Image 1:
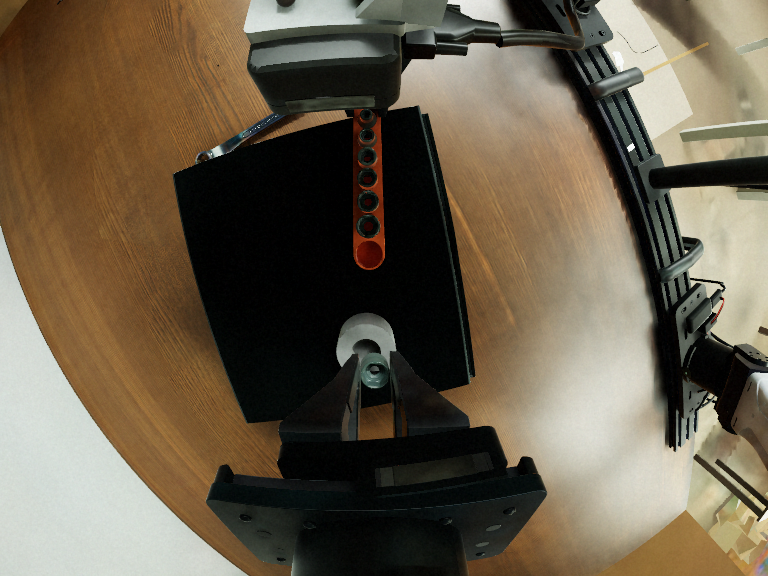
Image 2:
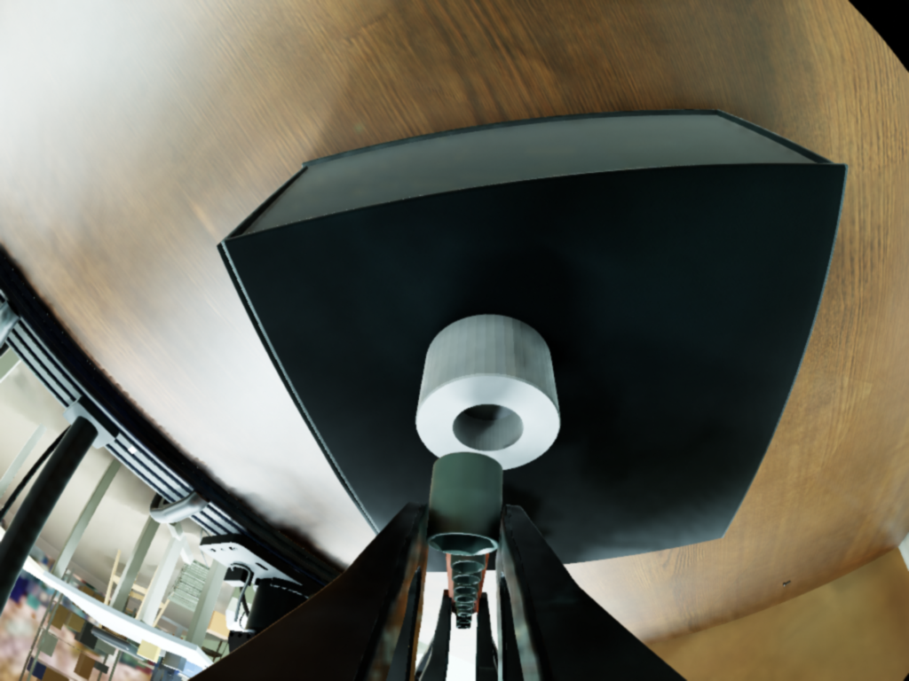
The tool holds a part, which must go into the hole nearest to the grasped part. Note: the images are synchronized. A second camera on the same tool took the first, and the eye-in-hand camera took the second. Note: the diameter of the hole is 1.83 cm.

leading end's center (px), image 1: (374,365)
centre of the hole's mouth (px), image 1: (366,352)
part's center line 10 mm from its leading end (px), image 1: (374,370)
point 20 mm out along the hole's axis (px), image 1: (365,366)
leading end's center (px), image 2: (468,467)
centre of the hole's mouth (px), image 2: (488,429)
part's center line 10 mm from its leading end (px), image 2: (465,506)
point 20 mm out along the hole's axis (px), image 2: (487,493)
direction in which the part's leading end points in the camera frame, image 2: [0.08, -0.72, 0.69]
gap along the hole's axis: 14.4 mm
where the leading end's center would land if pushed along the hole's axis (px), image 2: (470,422)
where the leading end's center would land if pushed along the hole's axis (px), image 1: (373,356)
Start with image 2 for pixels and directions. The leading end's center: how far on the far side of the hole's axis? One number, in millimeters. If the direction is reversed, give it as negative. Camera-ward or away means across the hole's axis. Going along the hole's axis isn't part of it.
-2.5
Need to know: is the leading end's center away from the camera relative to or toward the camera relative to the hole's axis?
toward
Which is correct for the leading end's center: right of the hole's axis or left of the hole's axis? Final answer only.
left
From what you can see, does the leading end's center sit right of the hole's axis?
no
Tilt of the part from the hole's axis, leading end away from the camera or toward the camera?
toward
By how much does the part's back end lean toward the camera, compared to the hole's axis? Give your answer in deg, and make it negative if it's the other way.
-9
